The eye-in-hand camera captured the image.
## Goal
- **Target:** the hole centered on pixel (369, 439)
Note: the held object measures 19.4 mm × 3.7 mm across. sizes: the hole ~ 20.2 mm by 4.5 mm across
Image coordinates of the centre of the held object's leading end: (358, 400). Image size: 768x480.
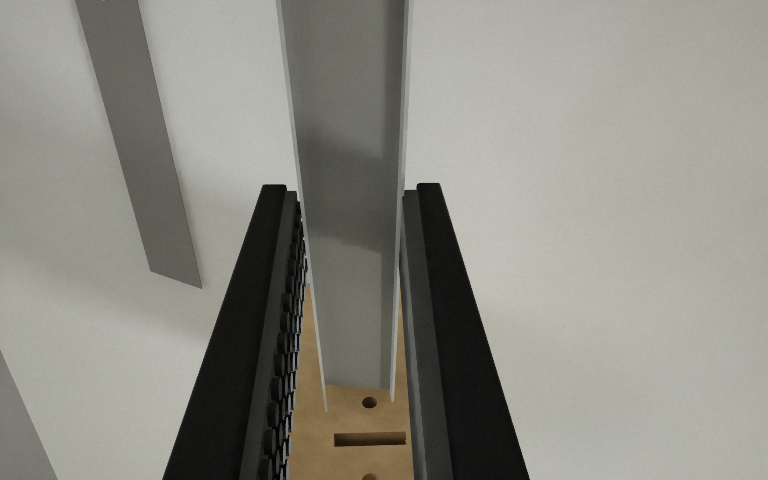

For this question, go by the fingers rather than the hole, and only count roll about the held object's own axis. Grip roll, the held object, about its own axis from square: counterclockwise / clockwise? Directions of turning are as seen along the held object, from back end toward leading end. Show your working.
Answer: Across its leading end, its midline runs from (324, 405) to (392, 395)
Square in the fingers, that would run from (324, 401) to (393, 400)
So it's rolled about 8° counterclockwise
Answer: Counterclockwise
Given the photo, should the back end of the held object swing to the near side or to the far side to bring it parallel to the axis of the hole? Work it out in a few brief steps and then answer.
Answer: If it were straight, the held object would be seen about 43° from end-on
It's seen about 29° from end-on
Its back end leans 43 - 29 = 14° to the near side, so its leading end points to the far side
Answer: Far side
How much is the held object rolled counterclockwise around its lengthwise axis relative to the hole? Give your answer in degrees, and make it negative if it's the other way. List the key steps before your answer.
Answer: Across its leading end, its midline runs from (324, 405) to (392, 395)
Matched to the hole, that would run from (324, 401) to (393, 400)
So it's rolled about 8° counterclockwise
Answer: 8
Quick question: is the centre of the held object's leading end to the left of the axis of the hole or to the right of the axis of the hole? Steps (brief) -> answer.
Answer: Leading end at (358, 400), hole at (369, 439)
Gap along the axis ≈ 7.8 mm
Pushed straight in, it lands at (359, 419)
Its miss has a component of 9.5 px left
Scale that way ≈ 3.53 px/mm
Offset = 9.5 / 3.53 = 2.7 mm
Answer: Left
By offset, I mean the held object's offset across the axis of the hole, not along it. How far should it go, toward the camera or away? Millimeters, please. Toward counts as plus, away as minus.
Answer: +7.1 mm
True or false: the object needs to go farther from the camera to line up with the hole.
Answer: False
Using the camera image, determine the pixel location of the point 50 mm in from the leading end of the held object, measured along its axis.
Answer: (354, 288)
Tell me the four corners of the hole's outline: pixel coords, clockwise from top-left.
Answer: (334, 433), (405, 431), (406, 444), (333, 446)
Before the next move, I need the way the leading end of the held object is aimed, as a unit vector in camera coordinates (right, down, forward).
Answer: [-0.01, 0.69, 0.72]
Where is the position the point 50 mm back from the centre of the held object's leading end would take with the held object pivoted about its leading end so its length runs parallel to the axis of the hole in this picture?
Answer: (352, 252)
